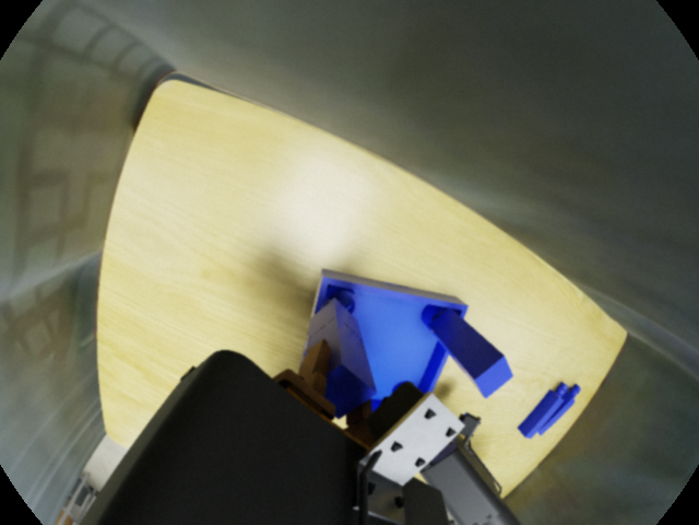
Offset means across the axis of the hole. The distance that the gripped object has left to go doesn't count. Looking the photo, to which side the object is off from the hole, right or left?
Left
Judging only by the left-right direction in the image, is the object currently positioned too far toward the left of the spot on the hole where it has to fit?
Yes
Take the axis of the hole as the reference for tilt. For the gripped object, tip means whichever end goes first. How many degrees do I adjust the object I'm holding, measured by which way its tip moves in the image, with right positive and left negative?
-2°
